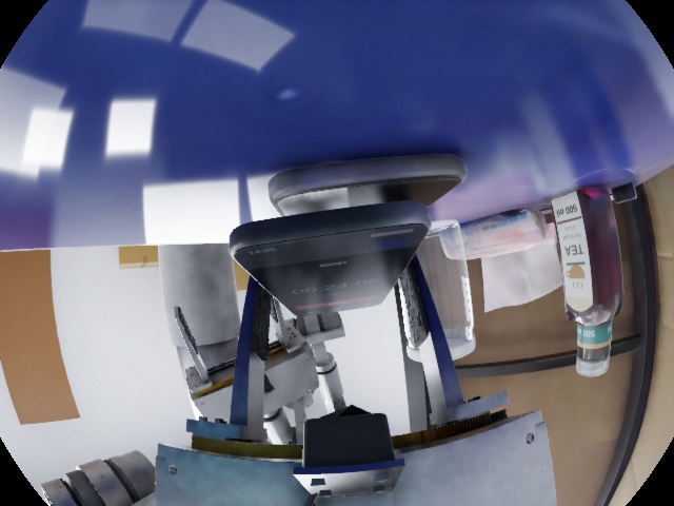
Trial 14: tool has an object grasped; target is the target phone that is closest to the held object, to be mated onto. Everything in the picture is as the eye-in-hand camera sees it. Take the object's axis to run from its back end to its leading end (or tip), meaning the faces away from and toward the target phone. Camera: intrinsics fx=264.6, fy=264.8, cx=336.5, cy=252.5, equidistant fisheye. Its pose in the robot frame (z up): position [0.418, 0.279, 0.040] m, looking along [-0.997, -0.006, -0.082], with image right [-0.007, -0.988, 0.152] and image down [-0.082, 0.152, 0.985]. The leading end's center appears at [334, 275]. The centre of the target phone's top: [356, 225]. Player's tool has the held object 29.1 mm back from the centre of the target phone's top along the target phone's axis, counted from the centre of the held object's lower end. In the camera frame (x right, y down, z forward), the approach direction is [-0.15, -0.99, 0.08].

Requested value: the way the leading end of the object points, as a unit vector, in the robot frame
[-0.30, 0.00, -0.95]

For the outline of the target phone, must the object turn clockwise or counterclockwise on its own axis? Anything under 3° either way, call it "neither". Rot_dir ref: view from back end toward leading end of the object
neither

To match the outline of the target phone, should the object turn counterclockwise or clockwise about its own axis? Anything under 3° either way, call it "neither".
neither

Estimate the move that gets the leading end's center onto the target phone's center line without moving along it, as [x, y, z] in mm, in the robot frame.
[-5.8, -18.7, 0.0]

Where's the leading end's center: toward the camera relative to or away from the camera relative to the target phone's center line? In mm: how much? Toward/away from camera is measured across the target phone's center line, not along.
Unclear from this view: somewhere between 10.0 mm toward and 6.0 mm away. A closer look or another angle would help.

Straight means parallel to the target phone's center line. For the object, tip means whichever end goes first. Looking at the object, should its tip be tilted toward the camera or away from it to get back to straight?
toward

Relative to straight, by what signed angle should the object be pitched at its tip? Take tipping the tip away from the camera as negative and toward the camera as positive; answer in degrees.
+17.7°

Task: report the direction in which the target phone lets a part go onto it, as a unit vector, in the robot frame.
[0.00, 0.00, -1.00]

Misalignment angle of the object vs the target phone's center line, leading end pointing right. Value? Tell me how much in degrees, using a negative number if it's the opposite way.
-0.5

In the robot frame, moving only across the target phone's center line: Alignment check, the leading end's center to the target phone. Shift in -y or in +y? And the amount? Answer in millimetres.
-y, 18.7 mm

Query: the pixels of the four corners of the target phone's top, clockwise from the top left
[265, 197], [476, 174], [388, 235], [305, 247]

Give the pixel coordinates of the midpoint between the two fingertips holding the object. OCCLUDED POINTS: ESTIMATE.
[333, 266]

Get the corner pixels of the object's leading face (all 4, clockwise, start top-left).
[221, 224], [432, 195], [380, 294], [294, 306]

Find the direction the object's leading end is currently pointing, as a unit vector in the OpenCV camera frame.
[-0.14, -0.91, 0.38]

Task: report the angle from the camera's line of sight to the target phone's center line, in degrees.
80.0°

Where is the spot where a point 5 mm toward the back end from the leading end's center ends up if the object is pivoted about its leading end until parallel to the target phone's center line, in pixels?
[335, 283]

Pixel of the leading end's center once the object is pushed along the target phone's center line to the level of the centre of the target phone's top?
[327, 228]

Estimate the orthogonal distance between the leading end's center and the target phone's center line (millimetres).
19.6 mm
